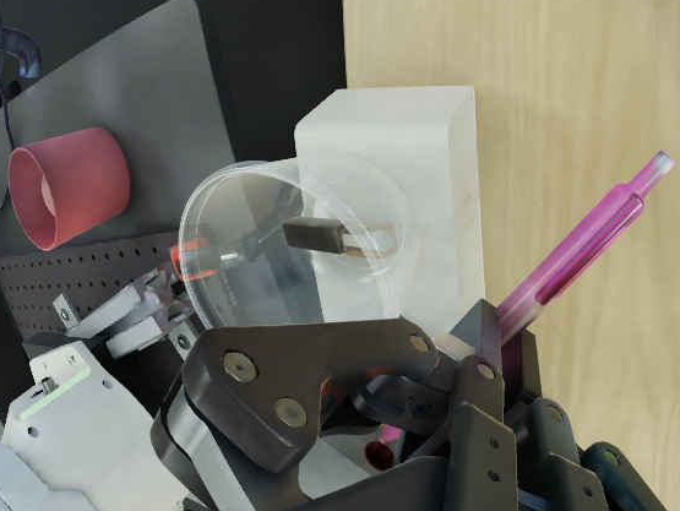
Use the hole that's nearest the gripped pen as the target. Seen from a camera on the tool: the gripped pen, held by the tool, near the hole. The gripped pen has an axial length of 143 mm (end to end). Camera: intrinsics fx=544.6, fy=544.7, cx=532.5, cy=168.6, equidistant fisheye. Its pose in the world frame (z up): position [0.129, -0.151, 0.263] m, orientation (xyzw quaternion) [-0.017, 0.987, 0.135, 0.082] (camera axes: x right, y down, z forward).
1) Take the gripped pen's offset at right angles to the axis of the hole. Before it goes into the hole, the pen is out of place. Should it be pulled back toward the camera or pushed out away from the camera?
Pulled back
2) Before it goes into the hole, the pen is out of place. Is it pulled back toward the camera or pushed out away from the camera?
Pushed out
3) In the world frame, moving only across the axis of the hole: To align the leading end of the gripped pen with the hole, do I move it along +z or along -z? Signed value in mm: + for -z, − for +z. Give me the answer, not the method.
-4.0
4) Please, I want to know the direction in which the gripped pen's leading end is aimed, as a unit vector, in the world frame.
[0.64, 0.77, 0.09]
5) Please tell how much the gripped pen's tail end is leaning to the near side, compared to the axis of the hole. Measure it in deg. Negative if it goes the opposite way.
-5
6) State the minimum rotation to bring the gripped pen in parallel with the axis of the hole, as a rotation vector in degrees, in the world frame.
[-4, 3, -1]
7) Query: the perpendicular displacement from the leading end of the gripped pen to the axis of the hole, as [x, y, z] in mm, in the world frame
[-2.5, 2.1, 4.0]
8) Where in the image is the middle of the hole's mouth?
[380, 456]
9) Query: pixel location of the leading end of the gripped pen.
[382, 440]
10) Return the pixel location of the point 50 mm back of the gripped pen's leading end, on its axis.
[461, 367]
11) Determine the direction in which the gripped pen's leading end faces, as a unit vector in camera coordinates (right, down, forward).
[-0.65, 0.72, 0.23]
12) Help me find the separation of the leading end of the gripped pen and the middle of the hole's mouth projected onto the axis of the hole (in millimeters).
3.4 mm
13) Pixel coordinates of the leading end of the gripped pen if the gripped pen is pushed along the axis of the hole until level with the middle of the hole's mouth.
[377, 444]
